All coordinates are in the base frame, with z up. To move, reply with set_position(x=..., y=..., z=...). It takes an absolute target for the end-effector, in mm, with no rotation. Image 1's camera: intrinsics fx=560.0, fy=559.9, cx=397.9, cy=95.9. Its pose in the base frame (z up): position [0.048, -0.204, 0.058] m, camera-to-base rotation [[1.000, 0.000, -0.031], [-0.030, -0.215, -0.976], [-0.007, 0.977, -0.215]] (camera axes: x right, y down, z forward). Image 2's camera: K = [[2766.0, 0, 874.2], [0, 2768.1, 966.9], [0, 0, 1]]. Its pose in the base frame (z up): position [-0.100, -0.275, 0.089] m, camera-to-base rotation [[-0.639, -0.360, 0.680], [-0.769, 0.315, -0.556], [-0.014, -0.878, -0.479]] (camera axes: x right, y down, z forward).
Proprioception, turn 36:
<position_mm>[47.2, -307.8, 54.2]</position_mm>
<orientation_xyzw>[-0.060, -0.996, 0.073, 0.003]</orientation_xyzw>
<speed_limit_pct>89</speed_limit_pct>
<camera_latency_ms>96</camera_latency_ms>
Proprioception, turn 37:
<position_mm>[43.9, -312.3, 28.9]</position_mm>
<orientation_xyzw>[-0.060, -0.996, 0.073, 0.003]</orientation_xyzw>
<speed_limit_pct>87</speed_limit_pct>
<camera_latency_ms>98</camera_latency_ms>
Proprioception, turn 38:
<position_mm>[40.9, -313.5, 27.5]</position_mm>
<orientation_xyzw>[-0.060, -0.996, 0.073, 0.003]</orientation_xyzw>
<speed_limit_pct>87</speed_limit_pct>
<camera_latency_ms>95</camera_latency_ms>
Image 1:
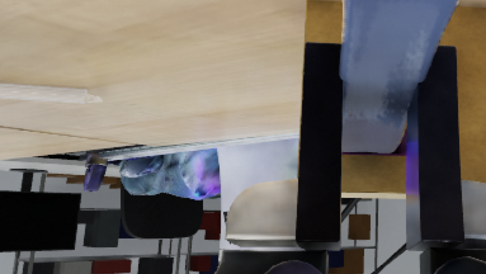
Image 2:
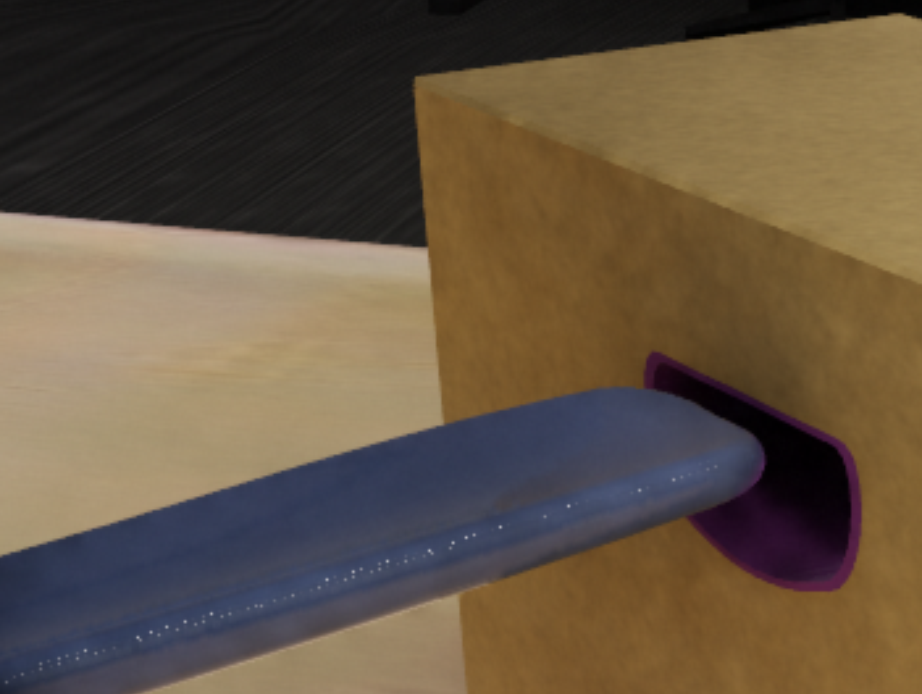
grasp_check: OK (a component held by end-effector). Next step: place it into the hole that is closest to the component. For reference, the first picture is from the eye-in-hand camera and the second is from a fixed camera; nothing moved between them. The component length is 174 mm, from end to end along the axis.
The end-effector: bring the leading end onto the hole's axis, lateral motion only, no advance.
set_position(x=41.9, y=-313.6, z=23.5)
